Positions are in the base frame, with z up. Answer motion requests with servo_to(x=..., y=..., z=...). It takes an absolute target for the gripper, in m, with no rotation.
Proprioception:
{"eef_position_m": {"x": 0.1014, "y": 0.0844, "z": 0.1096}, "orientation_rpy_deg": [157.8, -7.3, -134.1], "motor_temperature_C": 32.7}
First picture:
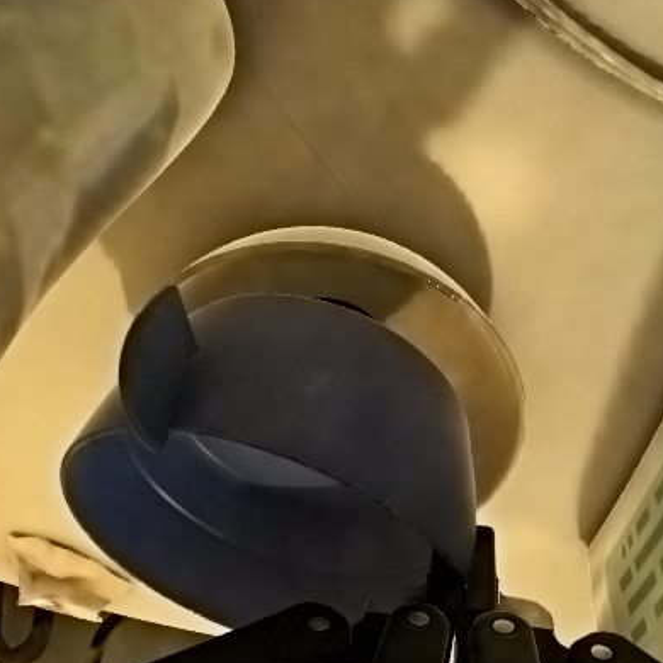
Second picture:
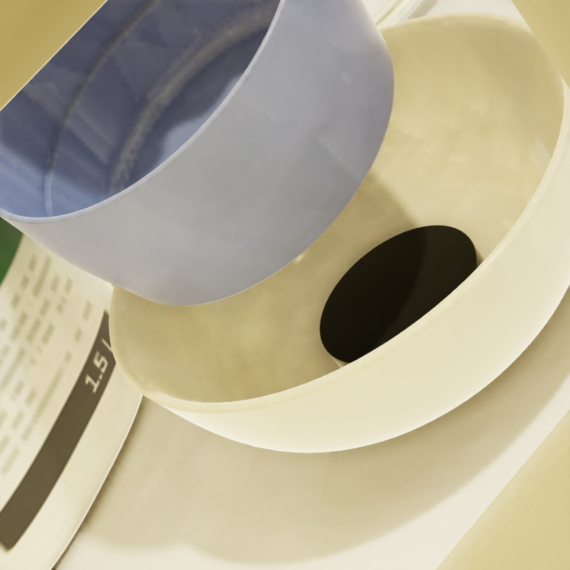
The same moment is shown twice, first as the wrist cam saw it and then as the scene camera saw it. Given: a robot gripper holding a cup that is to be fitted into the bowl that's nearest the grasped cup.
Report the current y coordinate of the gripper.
0.0844
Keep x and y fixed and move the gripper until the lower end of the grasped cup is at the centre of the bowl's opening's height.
servo_to(x=0.1014, y=0.0844, z=0.0946)
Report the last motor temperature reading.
32.7 C
